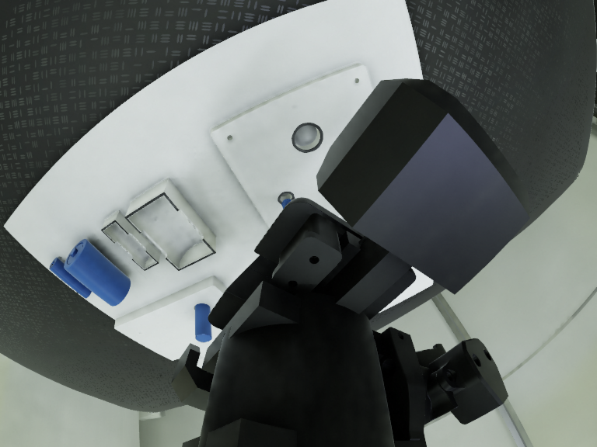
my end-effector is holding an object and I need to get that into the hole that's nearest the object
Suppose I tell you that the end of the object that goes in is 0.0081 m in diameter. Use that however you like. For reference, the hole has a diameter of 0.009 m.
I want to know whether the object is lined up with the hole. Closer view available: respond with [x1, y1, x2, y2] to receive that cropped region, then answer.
[240, 130, 340, 230]
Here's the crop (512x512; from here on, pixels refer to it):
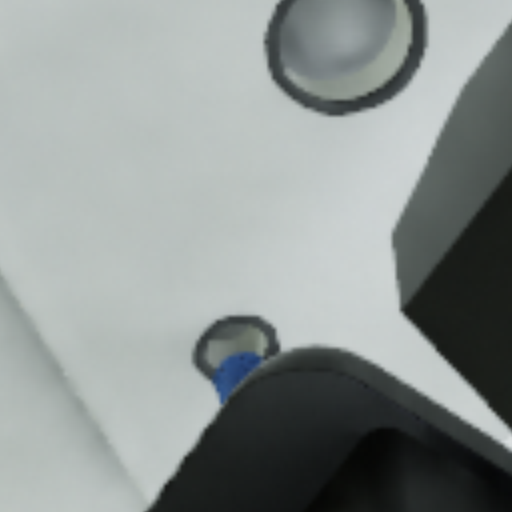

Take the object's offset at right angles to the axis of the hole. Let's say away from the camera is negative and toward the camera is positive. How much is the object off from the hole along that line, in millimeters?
+5.7 mm

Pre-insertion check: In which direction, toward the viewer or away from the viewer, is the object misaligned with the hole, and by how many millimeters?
Toward the viewer, 5.7 mm

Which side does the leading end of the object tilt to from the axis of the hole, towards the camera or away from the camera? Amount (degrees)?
Hard to tell from this view: probably between 30.0° towards and 1.0° towards. A closer look or another angle would help.
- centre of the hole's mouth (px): (237, 350)
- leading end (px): (241, 375)
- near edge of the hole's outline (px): (228, 326)
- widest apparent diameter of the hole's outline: 63 px
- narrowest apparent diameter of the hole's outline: 50 px
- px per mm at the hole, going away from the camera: 5.6
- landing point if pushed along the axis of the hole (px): (221, 322)
